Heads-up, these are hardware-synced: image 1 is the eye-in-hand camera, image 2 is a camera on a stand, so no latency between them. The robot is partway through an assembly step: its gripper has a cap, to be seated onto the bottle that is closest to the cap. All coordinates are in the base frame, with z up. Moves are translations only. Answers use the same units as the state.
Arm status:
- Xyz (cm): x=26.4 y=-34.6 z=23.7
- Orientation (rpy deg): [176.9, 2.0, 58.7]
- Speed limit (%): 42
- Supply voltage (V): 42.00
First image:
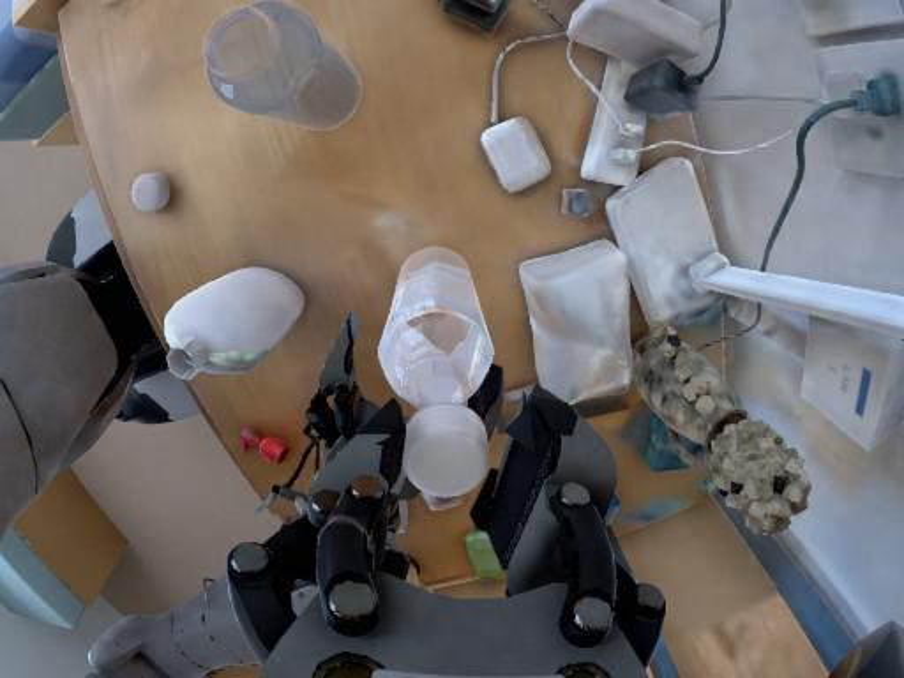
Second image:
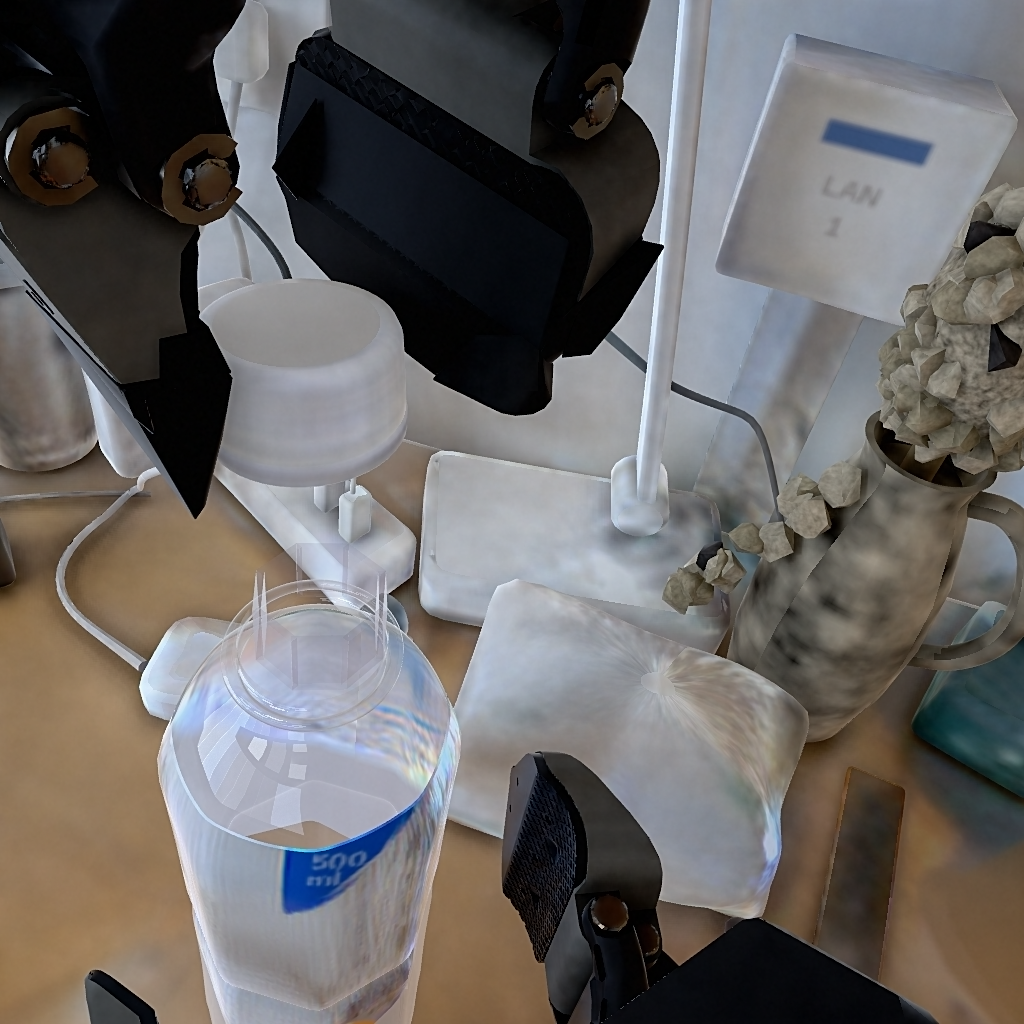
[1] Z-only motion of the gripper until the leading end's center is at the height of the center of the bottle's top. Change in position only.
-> x=0.0 y=0.0 z=-3.5
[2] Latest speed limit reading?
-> 42%
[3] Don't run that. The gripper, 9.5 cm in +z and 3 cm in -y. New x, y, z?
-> x=26.4 y=-37.6 z=33.2
